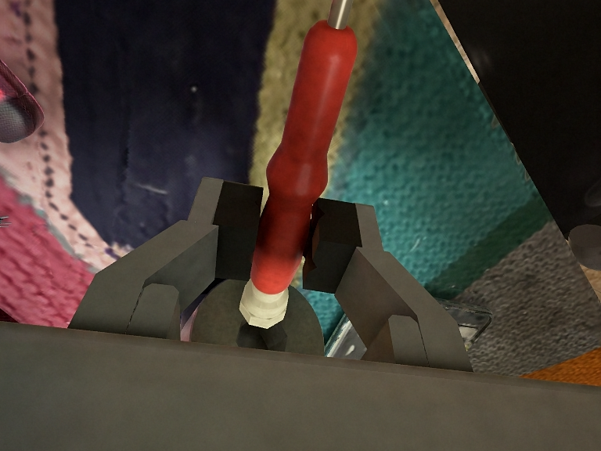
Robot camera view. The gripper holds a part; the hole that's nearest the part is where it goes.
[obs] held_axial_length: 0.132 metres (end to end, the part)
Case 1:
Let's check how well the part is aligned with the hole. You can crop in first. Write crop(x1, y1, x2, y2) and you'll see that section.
crop(190, 190, 440, 440)
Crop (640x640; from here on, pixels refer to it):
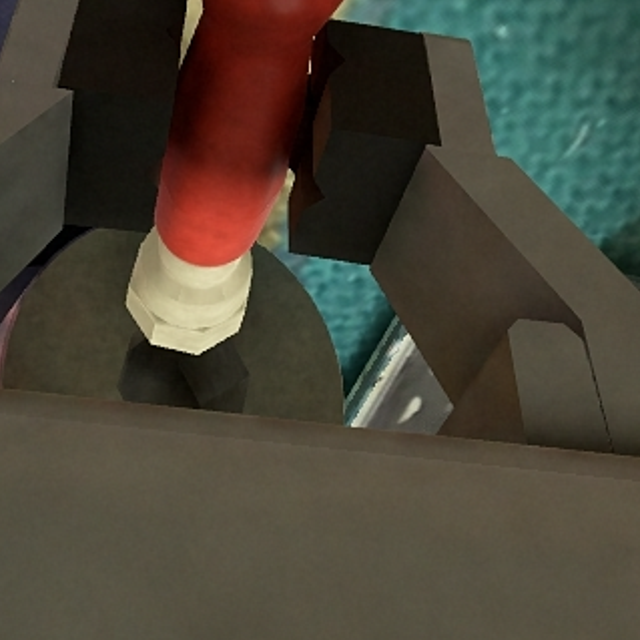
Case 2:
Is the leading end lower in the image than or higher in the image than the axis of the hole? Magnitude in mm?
Higher, 8.2 mm
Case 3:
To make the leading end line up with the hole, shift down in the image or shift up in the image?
Down
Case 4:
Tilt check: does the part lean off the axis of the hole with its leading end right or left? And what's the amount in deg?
Right, 14°
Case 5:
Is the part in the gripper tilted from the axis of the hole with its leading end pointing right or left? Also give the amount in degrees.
Right, 14°
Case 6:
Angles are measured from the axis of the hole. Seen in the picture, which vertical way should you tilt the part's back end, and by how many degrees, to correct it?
Down, 9°
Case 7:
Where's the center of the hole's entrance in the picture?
(185, 380)
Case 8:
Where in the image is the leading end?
(186, 300)
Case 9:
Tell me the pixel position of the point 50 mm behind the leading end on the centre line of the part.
(253, 41)
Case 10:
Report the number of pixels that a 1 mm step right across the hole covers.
7.0
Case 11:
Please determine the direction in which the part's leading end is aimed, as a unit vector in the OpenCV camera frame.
[-0.20, 0.64, 0.74]
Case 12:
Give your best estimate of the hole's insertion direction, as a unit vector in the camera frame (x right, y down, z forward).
[-0.43, 0.48, 0.76]
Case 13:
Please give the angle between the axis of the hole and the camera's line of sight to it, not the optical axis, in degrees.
25°
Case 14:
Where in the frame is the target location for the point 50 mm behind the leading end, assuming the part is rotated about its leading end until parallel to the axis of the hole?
(382, 129)
